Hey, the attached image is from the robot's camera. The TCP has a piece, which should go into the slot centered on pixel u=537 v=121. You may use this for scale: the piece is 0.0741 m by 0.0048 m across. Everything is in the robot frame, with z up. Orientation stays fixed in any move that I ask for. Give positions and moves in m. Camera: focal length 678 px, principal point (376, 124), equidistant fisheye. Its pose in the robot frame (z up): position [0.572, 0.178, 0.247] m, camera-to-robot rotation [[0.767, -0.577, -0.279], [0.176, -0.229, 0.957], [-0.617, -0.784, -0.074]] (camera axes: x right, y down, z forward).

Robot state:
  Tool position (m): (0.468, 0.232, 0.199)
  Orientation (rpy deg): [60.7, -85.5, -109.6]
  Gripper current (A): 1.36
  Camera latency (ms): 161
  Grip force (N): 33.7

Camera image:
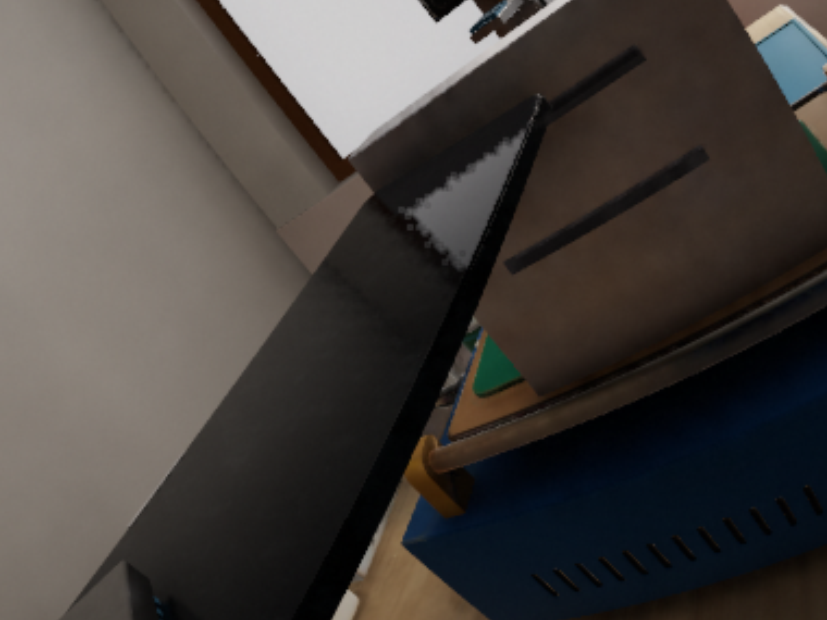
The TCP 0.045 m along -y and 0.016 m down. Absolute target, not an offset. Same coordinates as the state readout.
(0.468, 0.187, 0.183)
